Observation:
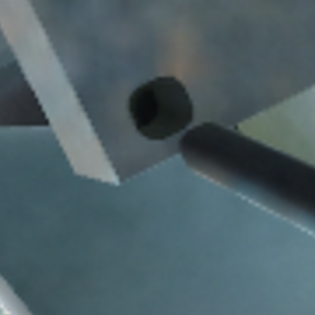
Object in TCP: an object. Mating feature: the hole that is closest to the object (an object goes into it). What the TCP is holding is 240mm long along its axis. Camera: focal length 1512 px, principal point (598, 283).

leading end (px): (202, 145)
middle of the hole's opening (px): (161, 108)
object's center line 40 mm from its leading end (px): (301, 191)
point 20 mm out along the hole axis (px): (200, 112)
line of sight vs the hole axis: 19 deg
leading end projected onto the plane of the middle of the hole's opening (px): (147, 136)

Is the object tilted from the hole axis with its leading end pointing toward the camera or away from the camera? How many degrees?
toward, 1 deg

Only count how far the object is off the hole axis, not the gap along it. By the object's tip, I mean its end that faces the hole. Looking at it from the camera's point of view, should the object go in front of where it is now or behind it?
behind

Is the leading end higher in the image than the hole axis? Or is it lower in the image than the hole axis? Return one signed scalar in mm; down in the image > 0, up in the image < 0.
+5.4

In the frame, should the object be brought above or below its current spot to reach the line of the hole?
Above

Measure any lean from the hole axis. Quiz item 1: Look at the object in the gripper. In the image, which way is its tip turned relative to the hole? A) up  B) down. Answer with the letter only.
A

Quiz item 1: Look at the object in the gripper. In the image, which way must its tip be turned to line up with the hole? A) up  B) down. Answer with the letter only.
B
